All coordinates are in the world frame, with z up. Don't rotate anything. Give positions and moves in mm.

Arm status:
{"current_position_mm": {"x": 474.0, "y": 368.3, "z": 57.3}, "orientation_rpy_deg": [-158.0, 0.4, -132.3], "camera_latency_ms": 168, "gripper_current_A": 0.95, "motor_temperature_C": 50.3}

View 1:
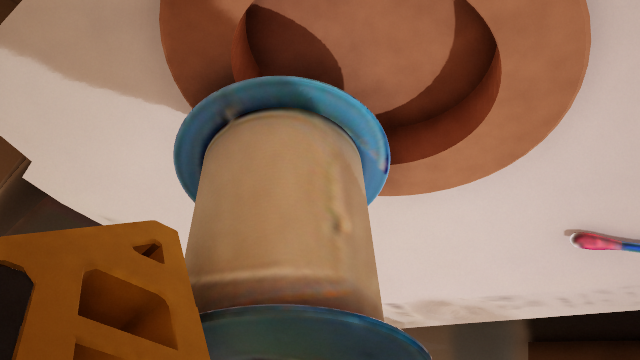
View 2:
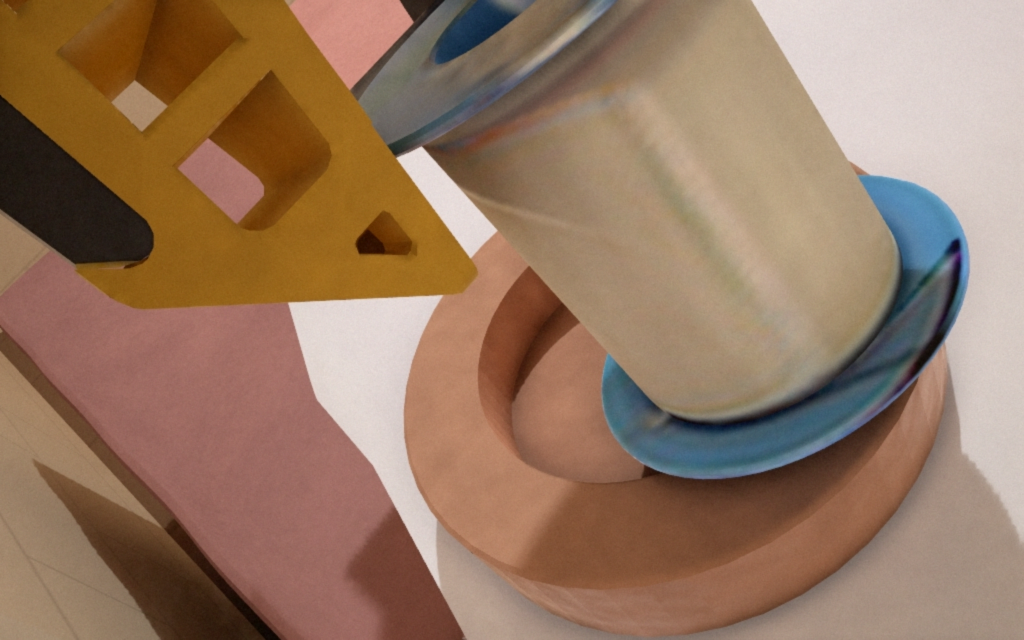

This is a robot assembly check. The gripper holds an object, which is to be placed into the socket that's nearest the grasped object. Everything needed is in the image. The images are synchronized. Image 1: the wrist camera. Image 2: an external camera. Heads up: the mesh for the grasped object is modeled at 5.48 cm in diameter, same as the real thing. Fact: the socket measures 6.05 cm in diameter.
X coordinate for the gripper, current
474.0 mm
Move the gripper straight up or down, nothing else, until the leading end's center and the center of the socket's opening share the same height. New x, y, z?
{"x": 474.0, "y": 368.3, "z": 47.3}
